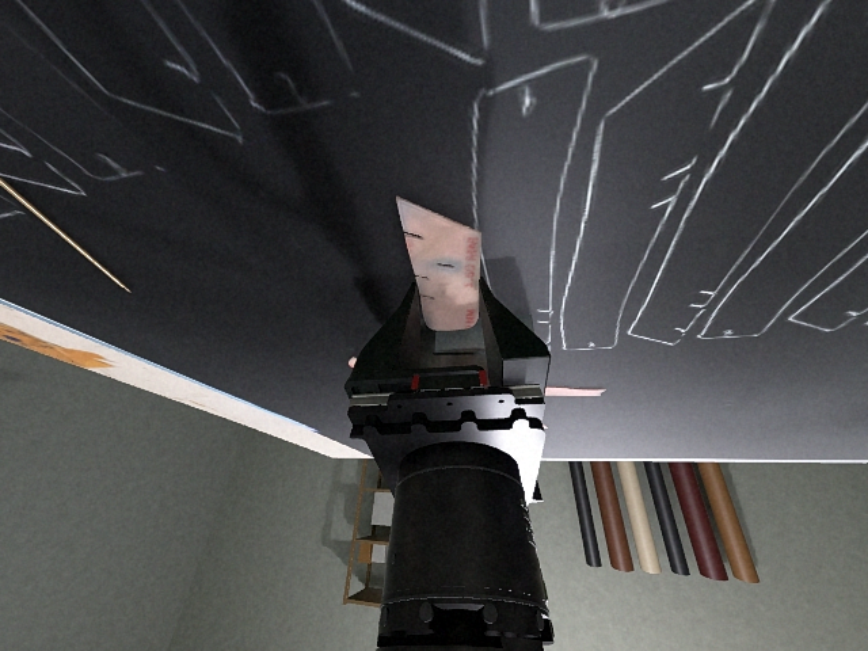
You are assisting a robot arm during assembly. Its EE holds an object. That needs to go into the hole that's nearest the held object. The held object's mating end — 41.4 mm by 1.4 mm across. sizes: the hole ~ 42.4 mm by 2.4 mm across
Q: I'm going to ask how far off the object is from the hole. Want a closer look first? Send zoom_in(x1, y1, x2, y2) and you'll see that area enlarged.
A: zoom_in(340, 160, 570, 390)
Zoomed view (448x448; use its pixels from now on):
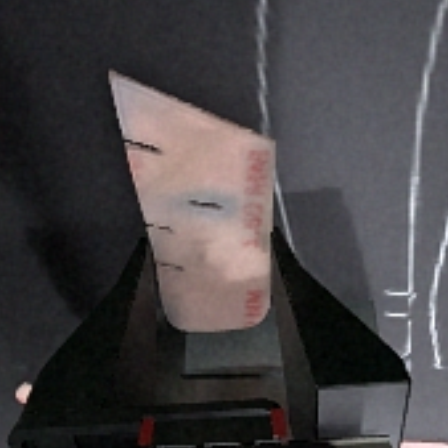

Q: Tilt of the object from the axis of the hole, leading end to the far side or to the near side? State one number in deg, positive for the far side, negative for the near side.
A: -5

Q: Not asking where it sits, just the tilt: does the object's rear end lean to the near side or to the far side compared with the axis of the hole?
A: far side

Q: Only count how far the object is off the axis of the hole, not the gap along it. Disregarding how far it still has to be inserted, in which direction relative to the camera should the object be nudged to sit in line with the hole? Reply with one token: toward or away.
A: toward

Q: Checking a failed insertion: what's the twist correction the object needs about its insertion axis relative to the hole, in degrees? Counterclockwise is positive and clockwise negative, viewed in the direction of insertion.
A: -4°

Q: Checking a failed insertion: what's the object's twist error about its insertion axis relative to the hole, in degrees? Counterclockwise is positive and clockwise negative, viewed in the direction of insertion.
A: 4°
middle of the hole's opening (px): (231, 375)
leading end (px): (221, 329)
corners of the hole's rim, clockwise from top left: (179, 374), (285, 372), (285, 377), (179, 379)
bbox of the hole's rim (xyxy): [179, 372, 285, 379]
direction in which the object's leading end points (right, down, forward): [0.18, 0.63, 0.76]
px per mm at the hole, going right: 2.5
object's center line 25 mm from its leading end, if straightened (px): (213, 291)
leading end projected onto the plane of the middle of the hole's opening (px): (225, 346)
